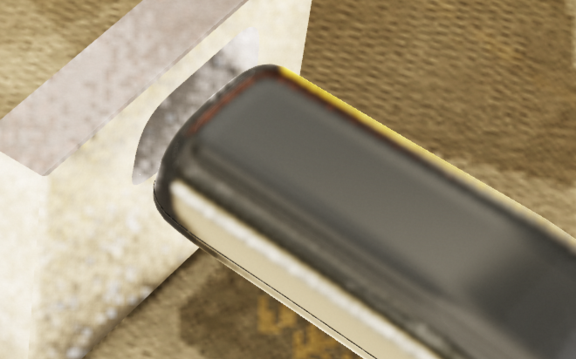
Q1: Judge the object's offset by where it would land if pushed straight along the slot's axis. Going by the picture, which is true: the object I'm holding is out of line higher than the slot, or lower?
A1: lower
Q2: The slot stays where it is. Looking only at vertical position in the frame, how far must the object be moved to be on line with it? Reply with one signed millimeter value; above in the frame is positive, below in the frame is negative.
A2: +3 mm
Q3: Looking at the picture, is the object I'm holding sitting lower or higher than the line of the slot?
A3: lower
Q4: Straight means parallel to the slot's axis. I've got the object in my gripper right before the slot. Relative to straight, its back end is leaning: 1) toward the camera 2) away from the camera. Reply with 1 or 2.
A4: 2
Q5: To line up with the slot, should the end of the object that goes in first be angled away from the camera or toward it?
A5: away
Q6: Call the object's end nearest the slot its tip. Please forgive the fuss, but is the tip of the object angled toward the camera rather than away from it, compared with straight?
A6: Yes
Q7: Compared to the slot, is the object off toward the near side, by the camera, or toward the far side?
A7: Toward the near side, 7 mm.
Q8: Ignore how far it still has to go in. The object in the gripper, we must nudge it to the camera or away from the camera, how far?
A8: Away from the camera, 7 mm.
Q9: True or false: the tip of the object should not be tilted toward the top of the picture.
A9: True
